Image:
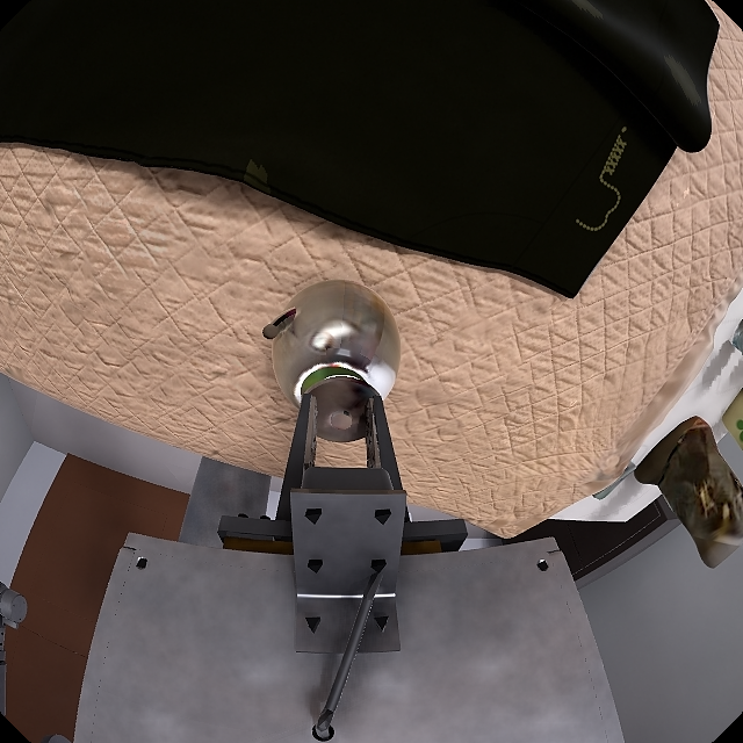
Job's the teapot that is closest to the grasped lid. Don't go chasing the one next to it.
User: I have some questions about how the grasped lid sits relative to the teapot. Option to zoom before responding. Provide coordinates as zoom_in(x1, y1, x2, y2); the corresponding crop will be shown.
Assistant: zoom_in(270, 340, 410, 480)
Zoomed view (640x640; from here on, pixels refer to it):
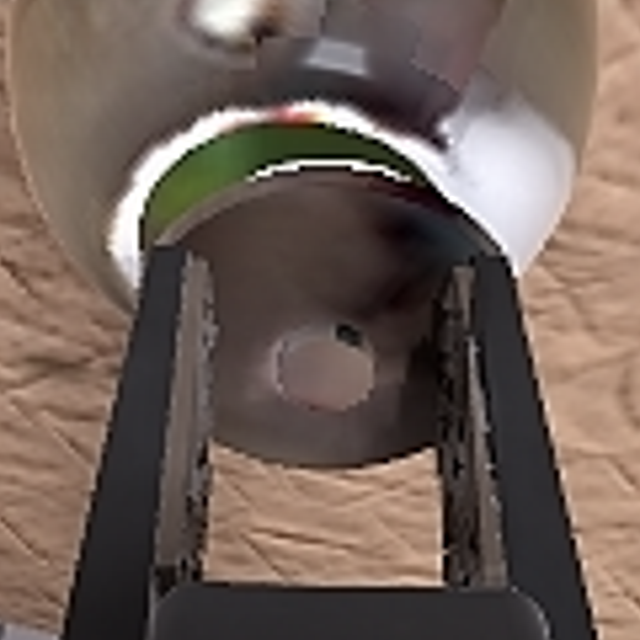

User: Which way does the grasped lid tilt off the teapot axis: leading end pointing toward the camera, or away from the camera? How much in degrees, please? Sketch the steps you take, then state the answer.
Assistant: If it were straight, the grasped lid would be seen about 43° from end-on
It's seen about 40° from end-on
Its tail end leans 43 - 40 = 3° toward the camera, so its leading end points away from the camera
Answer: away, 3°

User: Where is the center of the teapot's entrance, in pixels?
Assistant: [296, 246]

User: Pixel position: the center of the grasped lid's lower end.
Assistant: [327, 278]

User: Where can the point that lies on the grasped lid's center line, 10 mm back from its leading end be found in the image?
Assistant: [327, 332]

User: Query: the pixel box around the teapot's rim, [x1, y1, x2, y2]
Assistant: [136, 121, 454, 356]

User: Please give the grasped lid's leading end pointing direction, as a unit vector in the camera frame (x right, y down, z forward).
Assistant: [-0.06, -0.57, 0.82]

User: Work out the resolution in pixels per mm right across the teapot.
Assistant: 8.0

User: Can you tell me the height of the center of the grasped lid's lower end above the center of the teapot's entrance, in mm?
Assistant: 5.7 mm

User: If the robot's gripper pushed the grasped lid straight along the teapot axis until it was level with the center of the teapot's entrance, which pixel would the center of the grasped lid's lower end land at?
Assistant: [328, 246]

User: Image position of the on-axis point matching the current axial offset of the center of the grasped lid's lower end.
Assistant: [295, 278]

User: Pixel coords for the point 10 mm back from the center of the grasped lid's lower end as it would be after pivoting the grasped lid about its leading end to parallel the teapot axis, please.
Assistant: [327, 336]

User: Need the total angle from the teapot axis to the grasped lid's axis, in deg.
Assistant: 4°
